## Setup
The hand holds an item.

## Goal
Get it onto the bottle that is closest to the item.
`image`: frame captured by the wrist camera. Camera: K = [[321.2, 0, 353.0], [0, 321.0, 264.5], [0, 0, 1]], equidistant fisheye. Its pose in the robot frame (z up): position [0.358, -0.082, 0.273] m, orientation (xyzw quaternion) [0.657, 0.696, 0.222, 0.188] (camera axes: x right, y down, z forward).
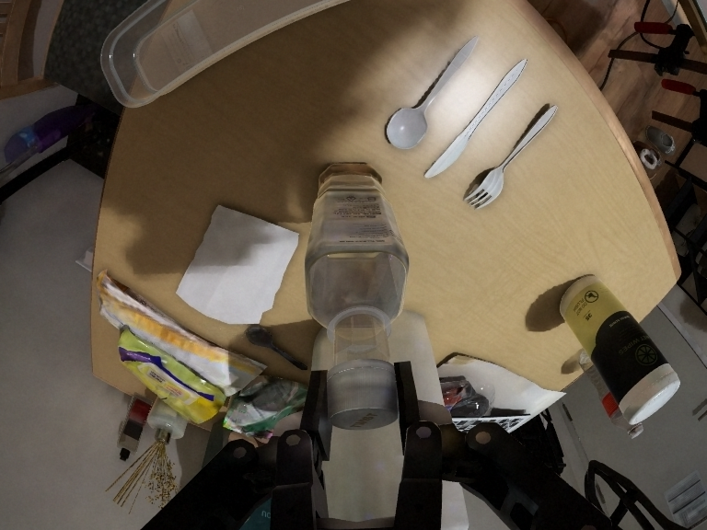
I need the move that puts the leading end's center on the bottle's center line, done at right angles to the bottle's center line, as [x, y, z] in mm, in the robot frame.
[-3.5, -0.1, 0.0]
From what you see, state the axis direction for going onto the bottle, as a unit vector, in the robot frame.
[0.00, 0.00, -1.00]
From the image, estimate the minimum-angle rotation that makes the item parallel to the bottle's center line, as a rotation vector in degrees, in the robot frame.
[1, -10, 0]
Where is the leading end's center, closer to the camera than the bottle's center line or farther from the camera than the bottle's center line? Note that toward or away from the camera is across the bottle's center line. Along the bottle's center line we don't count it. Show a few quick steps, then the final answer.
Leading end at (361, 375), bottle at (361, 362)
Gap along the axis ≈ 4.7 mm
Pushed straight on, it lands at (360, 367)
Its miss has a component of 4.7 px farther from the camera
Scale that way ≈ 1.34 px/mm
Offset = 4.7 / 1.34 = 3.5 mm
Answer: farther
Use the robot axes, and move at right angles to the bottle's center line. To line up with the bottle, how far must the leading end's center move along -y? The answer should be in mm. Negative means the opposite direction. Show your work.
Move right ≈ 0.3 mm, along [-0.12, 0.99, 0.00]
Move farther from the camera ≈ -3.5 mm, along [0.99, 0.12, 0.00]
y: 0.3 × 0.99 + -3.5 × 0.12 = -0.1 mm
Answer: 0.1
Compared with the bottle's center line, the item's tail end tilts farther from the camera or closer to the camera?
farther
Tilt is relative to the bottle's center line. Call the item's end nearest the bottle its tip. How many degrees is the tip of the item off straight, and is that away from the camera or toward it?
10°, toward the camera
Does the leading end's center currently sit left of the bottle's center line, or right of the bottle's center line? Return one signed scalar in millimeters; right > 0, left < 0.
-0.3
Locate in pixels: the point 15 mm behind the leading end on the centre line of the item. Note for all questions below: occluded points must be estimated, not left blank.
(363, 406)
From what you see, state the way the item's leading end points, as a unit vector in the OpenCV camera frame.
[-0.04, -0.69, 0.73]
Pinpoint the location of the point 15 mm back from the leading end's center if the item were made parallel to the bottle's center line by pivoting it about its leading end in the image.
(363, 403)
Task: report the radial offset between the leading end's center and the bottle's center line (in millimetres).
3.5
